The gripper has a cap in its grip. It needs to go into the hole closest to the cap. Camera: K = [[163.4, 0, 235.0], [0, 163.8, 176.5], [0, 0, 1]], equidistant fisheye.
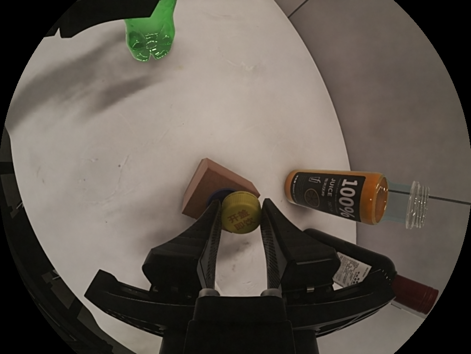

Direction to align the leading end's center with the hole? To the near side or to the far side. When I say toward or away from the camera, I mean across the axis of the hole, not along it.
far side
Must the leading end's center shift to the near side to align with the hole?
no
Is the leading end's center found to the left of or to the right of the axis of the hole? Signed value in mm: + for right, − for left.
11.8
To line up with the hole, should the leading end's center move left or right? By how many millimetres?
11.8 mm left
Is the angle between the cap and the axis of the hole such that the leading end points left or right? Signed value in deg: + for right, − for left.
12
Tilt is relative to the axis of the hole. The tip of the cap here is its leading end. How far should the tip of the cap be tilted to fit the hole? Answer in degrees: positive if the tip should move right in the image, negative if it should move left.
-12°
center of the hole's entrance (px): (225, 205)
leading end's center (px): (241, 207)
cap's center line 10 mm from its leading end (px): (241, 215)
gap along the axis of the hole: 18.8 mm
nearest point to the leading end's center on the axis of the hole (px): (228, 217)
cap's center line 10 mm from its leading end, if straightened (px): (244, 215)
